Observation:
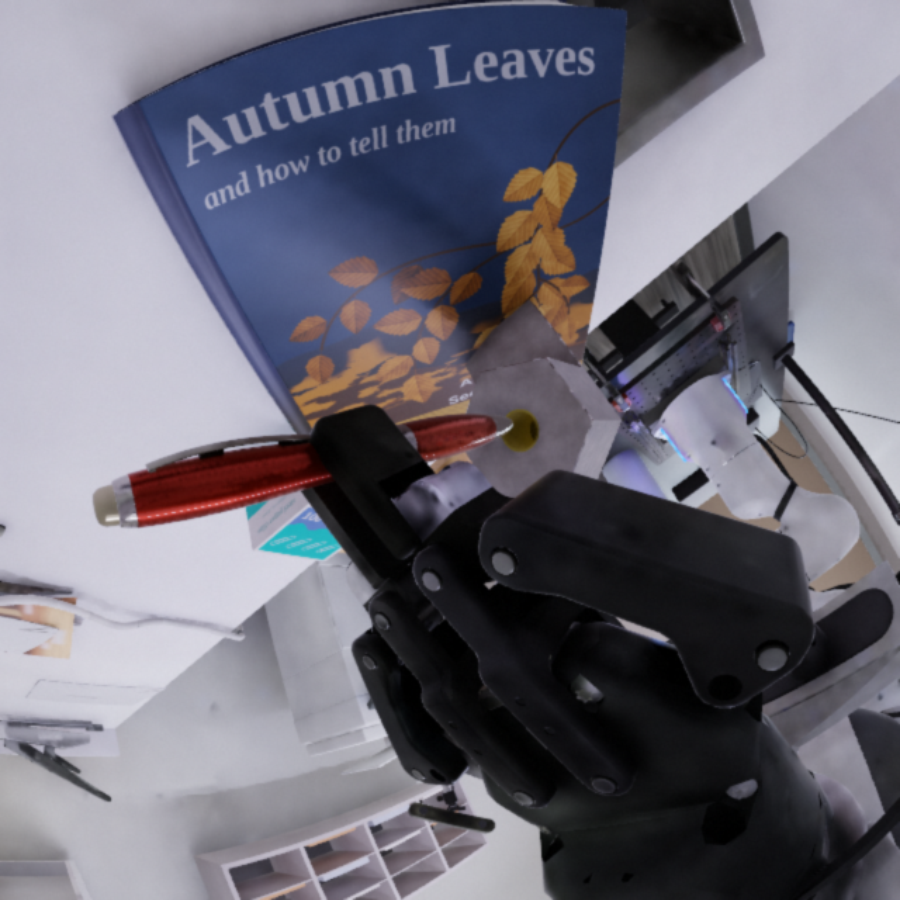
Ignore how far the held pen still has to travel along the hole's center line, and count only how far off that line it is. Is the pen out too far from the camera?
No

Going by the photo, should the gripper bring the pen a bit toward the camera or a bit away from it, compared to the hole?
A bit away from the camera, 2.3 mm.

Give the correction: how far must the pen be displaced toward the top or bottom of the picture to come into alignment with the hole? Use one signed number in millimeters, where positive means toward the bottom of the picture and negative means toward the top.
+2.8 mm

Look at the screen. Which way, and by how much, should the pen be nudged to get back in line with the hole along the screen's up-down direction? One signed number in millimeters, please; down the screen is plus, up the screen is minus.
+2.8 mm

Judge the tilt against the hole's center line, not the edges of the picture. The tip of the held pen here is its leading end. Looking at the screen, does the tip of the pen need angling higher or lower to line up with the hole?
Lower

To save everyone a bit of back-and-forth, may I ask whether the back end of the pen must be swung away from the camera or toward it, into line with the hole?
Toward

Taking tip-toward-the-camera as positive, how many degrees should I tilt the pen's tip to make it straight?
-6.4 degrees
